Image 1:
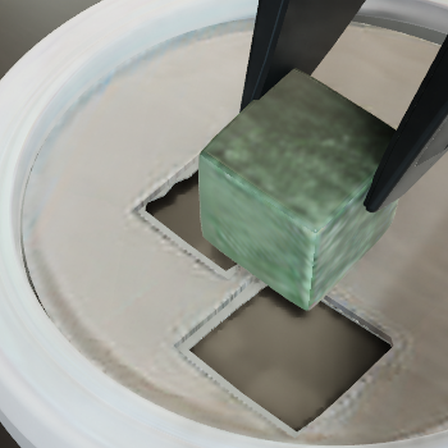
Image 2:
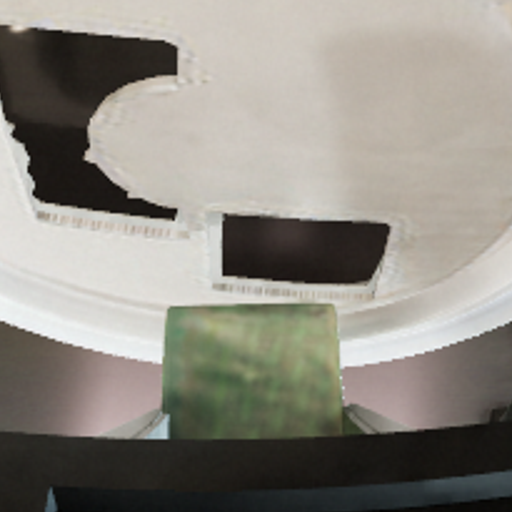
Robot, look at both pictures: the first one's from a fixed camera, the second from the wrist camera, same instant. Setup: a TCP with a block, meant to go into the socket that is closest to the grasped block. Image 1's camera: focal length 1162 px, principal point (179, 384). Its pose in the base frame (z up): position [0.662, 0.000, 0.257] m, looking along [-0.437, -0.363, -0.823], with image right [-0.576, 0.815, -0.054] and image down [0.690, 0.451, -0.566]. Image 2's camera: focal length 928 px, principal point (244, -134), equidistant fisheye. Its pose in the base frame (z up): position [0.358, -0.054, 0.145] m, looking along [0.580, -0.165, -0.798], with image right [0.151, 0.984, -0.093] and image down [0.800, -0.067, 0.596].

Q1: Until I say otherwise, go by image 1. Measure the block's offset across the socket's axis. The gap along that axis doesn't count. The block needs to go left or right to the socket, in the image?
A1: Left
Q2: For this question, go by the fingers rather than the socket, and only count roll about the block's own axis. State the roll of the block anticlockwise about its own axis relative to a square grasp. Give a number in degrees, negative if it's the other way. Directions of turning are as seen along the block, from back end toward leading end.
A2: 1
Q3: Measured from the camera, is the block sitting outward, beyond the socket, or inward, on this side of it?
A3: Outward
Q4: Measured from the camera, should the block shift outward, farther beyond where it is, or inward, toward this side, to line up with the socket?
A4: Inward
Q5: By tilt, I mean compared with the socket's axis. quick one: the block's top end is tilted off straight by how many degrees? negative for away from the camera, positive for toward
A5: +8°
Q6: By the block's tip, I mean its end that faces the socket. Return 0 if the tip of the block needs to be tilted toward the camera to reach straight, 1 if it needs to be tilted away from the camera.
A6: 0
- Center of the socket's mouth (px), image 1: (284, 345)
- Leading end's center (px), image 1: (296, 231)
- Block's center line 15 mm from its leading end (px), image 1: (300, 189)
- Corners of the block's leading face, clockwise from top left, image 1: (198, 238), (286, 153), (395, 225), (307, 316)
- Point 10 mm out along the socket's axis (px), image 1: (285, 317)
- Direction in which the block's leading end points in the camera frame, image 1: [0.04, 0.45, 0.89]
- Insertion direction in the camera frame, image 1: [0.05, 0.57, 0.82]
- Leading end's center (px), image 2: (252, 329)
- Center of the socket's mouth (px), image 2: (296, 260)
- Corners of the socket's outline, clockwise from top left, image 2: (205, 211), (393, 222), (376, 301), (211, 291)
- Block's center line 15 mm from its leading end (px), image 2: (253, 405)
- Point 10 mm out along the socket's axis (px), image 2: (293, 302)
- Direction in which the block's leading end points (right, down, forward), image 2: [-0.01, -0.67, 0.74]
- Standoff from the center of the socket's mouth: 22.2 mm
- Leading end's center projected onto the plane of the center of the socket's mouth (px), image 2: (262, 229)
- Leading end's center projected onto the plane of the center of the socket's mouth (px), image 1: (294, 297)
